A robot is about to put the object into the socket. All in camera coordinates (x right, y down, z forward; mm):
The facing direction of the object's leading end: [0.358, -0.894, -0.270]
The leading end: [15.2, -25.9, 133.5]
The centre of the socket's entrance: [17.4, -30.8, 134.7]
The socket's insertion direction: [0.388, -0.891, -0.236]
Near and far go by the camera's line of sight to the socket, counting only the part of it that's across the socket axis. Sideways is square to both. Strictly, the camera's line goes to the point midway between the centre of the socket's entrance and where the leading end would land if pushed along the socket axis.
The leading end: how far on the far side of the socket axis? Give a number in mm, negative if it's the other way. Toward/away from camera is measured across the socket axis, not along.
-2

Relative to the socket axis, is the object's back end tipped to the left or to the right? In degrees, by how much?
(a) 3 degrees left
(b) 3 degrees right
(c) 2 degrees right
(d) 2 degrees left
c

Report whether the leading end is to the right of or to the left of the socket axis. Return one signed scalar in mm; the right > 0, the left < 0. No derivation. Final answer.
0

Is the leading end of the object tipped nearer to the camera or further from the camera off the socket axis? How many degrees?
2 degrees nearer
